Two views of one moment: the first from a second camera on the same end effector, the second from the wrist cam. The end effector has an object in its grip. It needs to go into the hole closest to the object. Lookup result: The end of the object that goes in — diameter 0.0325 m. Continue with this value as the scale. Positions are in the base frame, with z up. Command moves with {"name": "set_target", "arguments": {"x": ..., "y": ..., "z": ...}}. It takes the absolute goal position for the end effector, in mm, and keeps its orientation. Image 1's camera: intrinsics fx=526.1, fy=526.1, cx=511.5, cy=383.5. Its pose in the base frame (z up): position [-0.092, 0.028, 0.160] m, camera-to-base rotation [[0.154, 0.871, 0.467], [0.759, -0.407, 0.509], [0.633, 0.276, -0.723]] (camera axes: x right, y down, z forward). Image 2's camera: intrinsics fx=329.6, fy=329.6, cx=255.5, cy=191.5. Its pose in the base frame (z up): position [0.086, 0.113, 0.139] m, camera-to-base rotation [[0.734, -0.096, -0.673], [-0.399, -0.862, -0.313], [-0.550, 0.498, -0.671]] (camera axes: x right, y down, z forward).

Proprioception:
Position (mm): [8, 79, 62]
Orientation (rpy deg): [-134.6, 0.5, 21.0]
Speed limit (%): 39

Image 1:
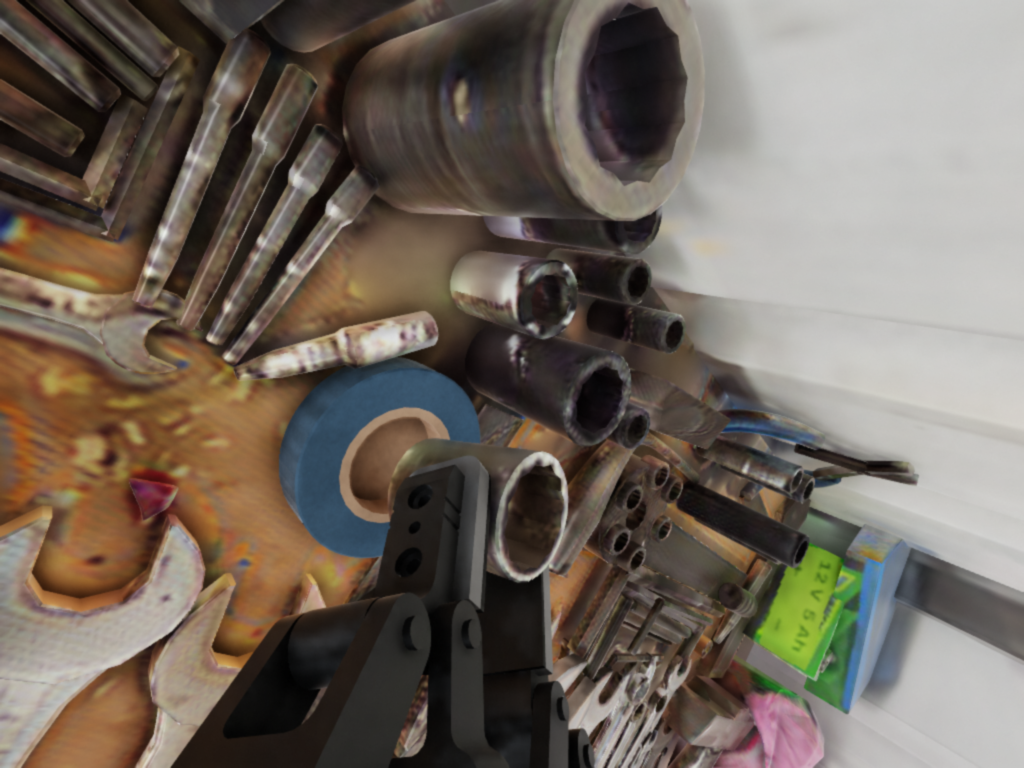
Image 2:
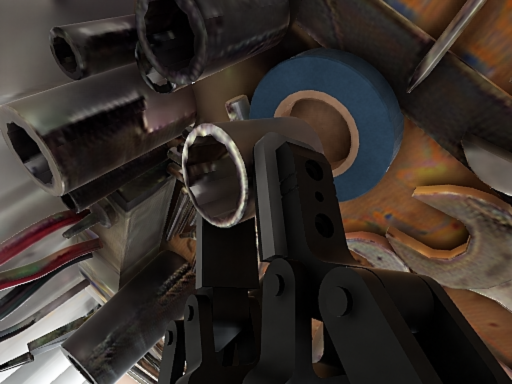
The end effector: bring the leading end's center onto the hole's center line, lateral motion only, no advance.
{"name": "set_target", "arguments": {"x": 8, "y": 79, "z": 62}}
